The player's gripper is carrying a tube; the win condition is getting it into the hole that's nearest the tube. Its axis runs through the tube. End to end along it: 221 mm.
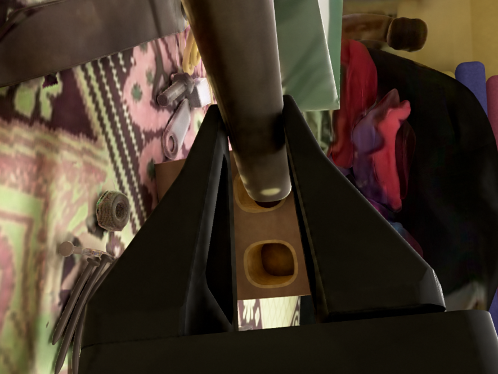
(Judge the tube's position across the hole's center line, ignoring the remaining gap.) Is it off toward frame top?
Yes

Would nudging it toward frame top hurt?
Yes

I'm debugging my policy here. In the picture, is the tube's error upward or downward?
Upward

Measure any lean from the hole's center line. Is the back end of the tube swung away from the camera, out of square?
No

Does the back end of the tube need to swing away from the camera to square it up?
Yes

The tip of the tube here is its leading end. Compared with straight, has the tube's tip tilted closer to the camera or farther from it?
Farther from the camera.

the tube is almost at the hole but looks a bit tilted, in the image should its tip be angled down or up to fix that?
its tip should be angled up.

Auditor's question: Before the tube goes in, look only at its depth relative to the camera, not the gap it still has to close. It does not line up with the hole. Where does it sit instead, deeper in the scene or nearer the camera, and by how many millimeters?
Nearer the camera, 4.7 mm

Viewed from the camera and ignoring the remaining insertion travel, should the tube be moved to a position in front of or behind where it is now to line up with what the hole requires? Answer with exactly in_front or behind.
behind
